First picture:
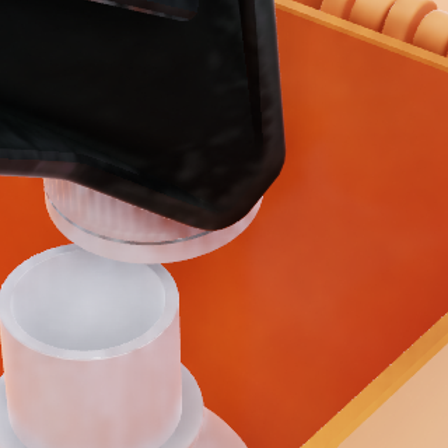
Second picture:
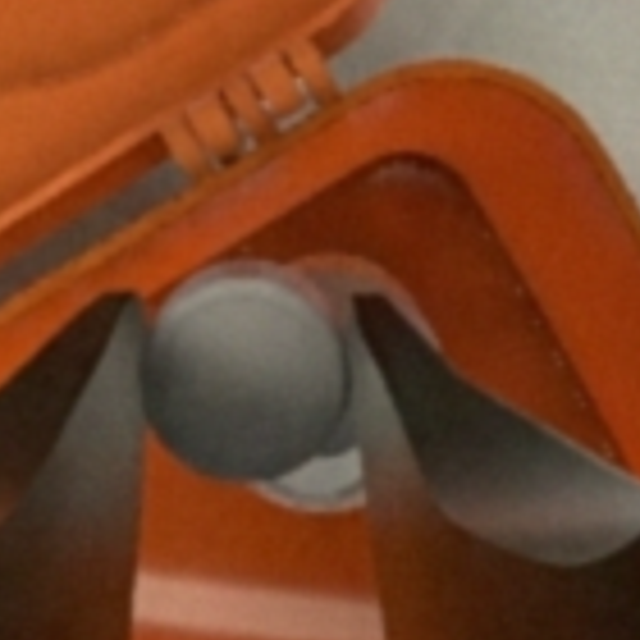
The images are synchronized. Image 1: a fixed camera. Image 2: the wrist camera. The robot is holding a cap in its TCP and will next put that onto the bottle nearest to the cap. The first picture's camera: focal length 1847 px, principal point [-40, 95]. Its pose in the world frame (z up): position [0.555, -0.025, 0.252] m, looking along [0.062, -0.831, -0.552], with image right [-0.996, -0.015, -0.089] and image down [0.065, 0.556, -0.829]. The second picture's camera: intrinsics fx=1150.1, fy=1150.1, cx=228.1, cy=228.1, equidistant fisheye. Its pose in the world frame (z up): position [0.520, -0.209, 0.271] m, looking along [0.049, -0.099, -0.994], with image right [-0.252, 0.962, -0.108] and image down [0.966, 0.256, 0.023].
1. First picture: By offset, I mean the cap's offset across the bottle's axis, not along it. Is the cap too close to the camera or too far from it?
Too far
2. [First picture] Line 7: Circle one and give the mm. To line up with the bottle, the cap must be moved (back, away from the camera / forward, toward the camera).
Forward, toward the camera, 12.9 mm
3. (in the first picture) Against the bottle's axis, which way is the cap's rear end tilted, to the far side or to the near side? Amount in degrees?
4° to the near side
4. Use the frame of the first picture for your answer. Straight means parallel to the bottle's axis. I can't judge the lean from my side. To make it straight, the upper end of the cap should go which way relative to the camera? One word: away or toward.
away
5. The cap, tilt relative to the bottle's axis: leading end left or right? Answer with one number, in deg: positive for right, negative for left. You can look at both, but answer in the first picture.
1
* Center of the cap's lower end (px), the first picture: [153, 190]
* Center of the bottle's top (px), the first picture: [87, 298]
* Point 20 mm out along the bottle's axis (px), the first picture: [79, 170]
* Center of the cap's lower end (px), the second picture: [247, 356]
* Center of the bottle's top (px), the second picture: [317, 432]
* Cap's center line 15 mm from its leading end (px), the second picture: [244, 376]
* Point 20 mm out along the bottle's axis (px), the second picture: [312, 461]
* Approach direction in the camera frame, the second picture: [0.11, -0.02, 0.99]
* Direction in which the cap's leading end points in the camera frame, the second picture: [0.05, -0.06, 1.00]
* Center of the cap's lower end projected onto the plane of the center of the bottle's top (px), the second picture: [251, 350]
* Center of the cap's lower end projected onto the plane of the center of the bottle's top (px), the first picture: [155, 231]
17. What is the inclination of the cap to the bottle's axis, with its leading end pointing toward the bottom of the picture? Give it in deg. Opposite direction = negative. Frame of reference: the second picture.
-2
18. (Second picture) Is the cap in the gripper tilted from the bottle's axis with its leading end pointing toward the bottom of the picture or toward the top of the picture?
Up
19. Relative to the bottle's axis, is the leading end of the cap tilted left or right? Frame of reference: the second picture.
Left
